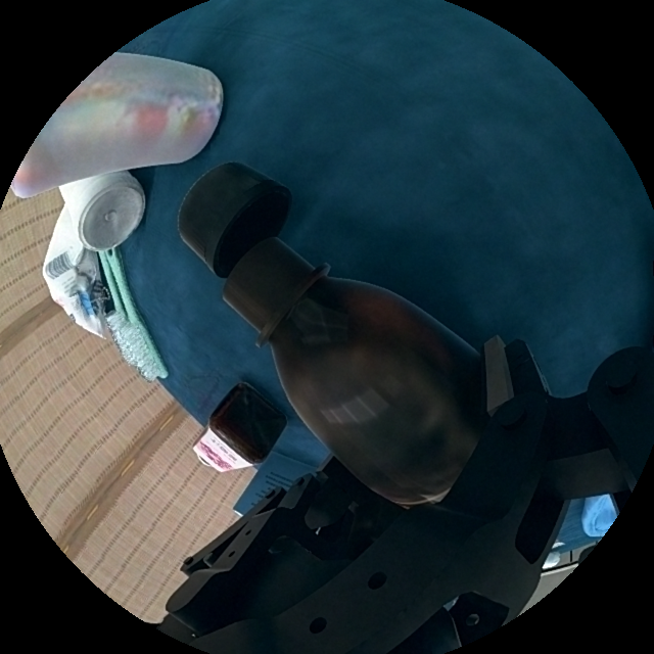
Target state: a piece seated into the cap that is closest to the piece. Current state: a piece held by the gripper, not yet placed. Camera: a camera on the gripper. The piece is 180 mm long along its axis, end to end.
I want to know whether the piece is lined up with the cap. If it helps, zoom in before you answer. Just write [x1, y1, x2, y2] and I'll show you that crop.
[30, 120, 410, 500]
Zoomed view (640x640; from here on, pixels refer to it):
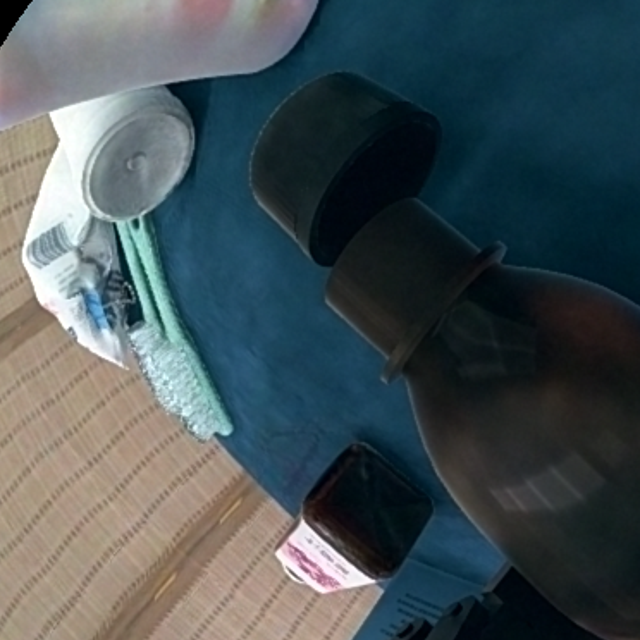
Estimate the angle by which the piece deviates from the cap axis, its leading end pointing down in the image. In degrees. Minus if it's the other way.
-1
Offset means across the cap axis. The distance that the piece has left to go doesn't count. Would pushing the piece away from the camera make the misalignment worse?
Yes
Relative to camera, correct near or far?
Near
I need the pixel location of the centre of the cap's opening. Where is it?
(380, 193)
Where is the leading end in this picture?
(374, 252)
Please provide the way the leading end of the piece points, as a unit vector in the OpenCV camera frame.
[-0.75, -0.66, -0.05]
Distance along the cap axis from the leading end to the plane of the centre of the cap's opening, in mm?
3 mm
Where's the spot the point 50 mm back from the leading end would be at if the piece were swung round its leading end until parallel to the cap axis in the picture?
(583, 427)
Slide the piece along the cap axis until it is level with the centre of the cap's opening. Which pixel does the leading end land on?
(362, 242)
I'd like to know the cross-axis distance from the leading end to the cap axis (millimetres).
12 mm
